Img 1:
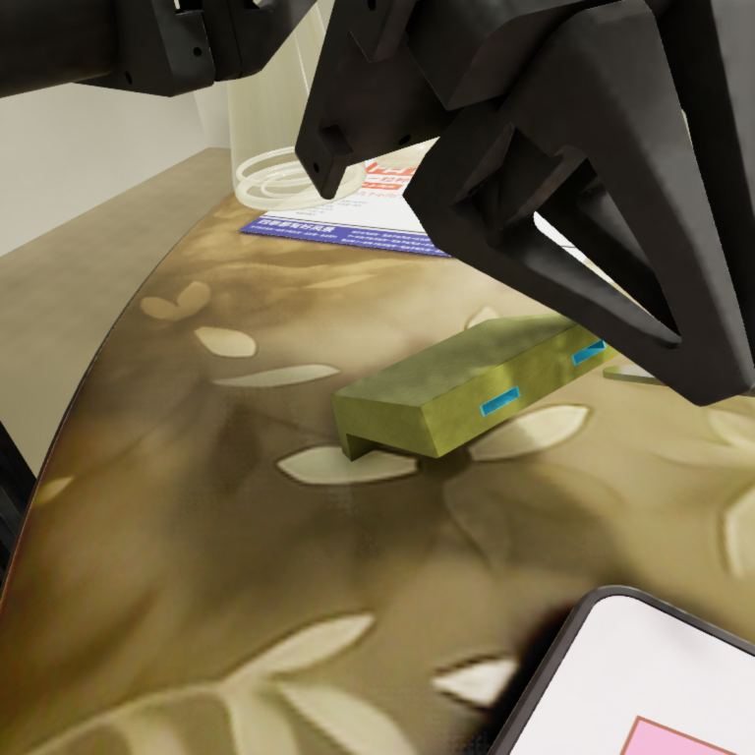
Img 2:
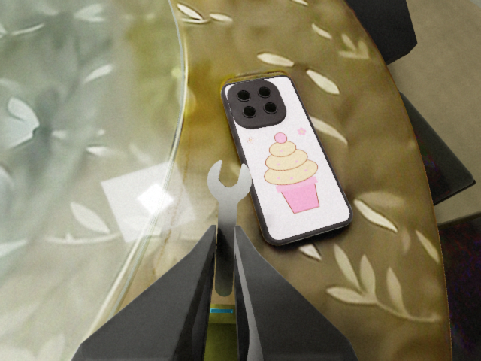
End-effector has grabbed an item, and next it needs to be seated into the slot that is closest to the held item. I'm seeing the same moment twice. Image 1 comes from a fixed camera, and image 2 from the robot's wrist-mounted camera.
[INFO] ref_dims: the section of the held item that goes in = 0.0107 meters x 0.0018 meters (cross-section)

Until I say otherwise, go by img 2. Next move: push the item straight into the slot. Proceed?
No. Tilt the item's rear end 4 deg nearer to the camera, pivoting on its leading end. Roll it 12 deg anticlockwise, as seen from its rear end. Move the item 0.6 mm to the left and 5.3 mm nearer to the camera. Then push it straight in.
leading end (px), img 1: [607, 370]
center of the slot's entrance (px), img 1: [589, 351]
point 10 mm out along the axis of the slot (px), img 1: [618, 351]
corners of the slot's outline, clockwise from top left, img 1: [573, 355], [602, 339], [604, 348], [576, 364]
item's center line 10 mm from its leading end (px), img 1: [639, 373]
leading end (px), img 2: [223, 295]
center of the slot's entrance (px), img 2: [221, 310]
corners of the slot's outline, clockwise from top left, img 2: [211, 308], [231, 309], [231, 312], [211, 312]
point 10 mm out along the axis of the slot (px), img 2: [222, 294]
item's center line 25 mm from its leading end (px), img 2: [225, 253]
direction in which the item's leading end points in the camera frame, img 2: [-0.05, 1.00, 0.03]
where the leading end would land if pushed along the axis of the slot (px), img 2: [223, 303]
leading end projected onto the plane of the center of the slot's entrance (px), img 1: [593, 370]
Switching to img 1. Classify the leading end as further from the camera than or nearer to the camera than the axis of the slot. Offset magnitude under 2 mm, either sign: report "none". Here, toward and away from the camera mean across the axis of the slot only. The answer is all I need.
none
